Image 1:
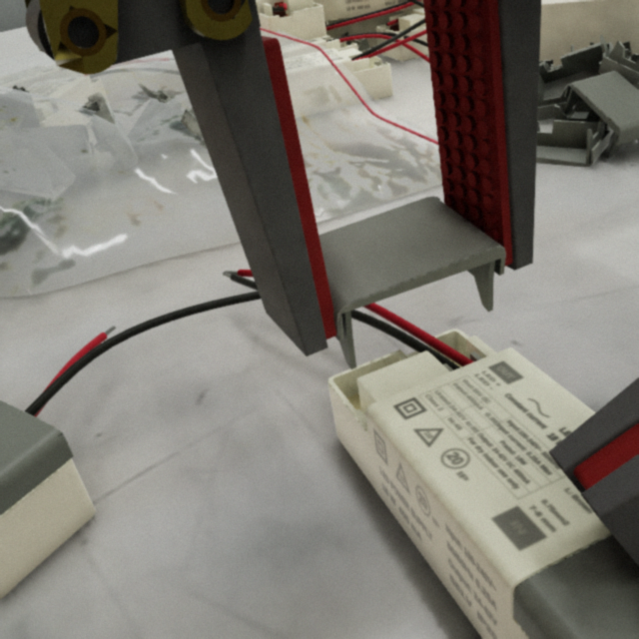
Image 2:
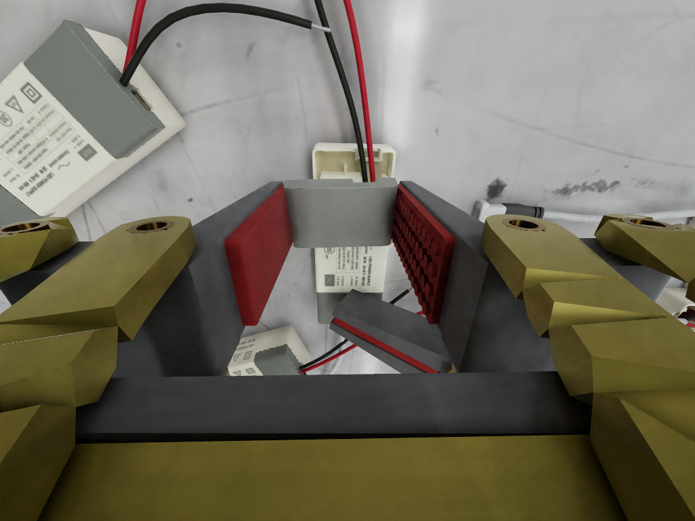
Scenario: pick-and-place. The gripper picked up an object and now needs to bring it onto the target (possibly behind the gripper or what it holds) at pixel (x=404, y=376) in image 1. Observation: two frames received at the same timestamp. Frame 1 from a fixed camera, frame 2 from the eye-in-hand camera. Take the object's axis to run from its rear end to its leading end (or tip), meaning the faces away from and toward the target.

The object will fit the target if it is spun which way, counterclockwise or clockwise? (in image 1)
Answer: clockwise
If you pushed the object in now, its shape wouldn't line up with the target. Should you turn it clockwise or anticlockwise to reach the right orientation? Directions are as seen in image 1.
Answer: Turn it clockwise.
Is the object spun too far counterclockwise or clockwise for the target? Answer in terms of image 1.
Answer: Counterclockwise
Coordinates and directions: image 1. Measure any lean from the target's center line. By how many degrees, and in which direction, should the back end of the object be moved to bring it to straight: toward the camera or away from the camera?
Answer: 7°, away from the camera
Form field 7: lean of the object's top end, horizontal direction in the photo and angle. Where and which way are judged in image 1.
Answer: Right, 4°
